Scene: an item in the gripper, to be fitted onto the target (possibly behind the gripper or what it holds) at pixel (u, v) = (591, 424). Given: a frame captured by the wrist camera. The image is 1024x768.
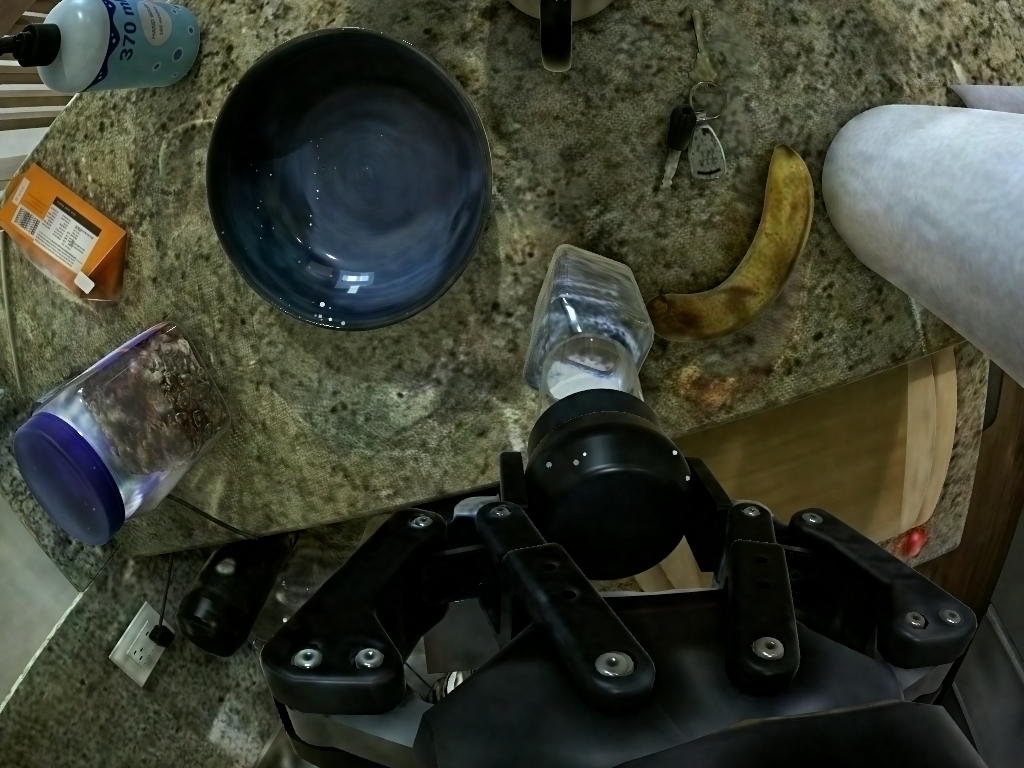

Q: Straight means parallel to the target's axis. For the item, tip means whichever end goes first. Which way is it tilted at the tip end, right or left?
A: left
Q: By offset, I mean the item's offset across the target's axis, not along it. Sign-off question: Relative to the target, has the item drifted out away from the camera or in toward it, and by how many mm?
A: In toward the camera, 7.0 mm
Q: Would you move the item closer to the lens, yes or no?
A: No
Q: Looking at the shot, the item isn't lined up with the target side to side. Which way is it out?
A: Right
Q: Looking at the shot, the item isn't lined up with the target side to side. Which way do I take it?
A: Left
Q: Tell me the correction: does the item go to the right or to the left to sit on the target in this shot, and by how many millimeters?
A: To the left, 1.2 millimeters
